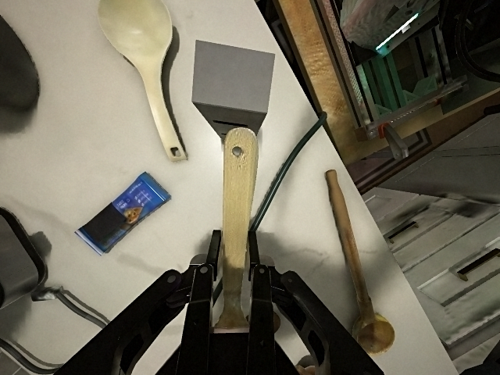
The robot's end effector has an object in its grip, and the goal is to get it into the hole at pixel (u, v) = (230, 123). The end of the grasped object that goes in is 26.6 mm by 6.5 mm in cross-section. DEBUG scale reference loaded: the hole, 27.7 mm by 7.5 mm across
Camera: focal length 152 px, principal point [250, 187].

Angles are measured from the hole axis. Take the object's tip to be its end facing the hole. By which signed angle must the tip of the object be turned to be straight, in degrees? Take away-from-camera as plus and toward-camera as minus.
+8°
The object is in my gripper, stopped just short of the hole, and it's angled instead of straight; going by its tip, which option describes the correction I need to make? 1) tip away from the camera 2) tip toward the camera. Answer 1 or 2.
1
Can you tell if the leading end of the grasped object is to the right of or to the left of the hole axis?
right
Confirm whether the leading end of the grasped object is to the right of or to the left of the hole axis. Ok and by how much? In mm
right, 10 mm
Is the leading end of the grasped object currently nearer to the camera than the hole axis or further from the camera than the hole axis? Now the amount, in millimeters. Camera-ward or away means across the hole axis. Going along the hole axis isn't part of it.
Unclear from this view: probably between 27 mm nearer and 12 mm nearer. A closer look or another angle would help.
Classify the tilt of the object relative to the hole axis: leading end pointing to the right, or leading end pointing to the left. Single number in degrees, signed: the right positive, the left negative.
-4
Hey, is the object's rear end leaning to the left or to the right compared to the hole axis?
right
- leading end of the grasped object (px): [242, 127]
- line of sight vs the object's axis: 85°
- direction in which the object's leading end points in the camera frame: [0.07, -0.96, -0.28]
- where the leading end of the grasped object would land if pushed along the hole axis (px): [243, 119]
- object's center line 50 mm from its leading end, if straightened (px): [235, 190]
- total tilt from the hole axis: 9°
